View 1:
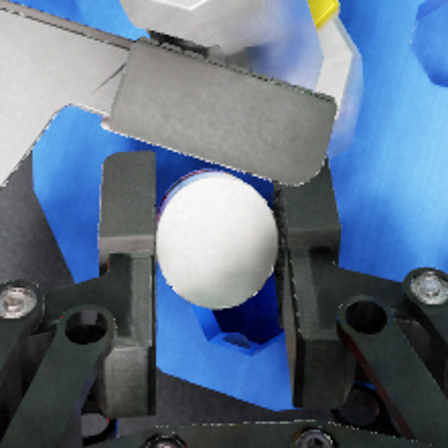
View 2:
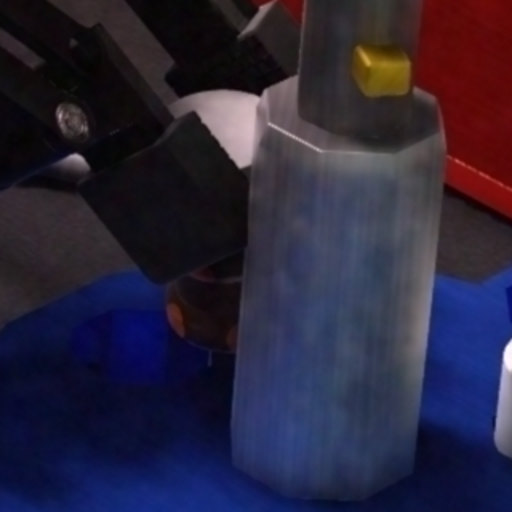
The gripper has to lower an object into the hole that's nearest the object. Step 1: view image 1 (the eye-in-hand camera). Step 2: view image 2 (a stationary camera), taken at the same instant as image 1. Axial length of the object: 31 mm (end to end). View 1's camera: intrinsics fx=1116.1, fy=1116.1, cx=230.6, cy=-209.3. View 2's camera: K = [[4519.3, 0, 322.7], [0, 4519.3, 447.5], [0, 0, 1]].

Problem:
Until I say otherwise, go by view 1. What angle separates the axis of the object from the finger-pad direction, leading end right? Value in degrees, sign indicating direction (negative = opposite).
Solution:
0.0
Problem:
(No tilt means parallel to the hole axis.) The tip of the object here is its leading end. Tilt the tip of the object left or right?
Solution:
Right
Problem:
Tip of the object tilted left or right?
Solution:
Left
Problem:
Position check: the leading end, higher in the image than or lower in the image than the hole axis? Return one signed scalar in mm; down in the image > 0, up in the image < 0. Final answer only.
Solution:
-10.8
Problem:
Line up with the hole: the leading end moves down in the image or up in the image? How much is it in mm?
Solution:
down, 10.8 mm
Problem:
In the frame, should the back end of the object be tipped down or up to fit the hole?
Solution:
up
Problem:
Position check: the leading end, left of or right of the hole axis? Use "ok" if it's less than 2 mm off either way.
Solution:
left
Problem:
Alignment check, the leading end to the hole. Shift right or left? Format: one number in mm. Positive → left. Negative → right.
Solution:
-5.6
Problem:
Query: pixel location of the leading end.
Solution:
(208, 224)
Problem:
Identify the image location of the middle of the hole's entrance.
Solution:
(244, 291)
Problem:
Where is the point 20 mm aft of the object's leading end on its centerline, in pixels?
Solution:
(213, 234)
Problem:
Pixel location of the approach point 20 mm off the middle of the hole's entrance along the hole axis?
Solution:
(231, 298)
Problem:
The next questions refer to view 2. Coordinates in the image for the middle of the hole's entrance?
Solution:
(142, 346)
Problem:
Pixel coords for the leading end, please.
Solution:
(235, 315)
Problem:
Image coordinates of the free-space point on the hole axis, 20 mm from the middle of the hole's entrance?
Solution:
(150, 219)
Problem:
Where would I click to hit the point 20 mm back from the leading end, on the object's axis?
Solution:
(222, 197)
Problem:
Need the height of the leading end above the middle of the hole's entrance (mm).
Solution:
5.8 mm
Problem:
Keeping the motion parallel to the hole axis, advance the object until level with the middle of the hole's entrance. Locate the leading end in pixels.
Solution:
(232, 351)
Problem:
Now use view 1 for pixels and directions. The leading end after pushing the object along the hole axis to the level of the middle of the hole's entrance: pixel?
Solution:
(212, 224)
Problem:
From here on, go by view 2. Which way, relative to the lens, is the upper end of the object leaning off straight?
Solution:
Toward the lens
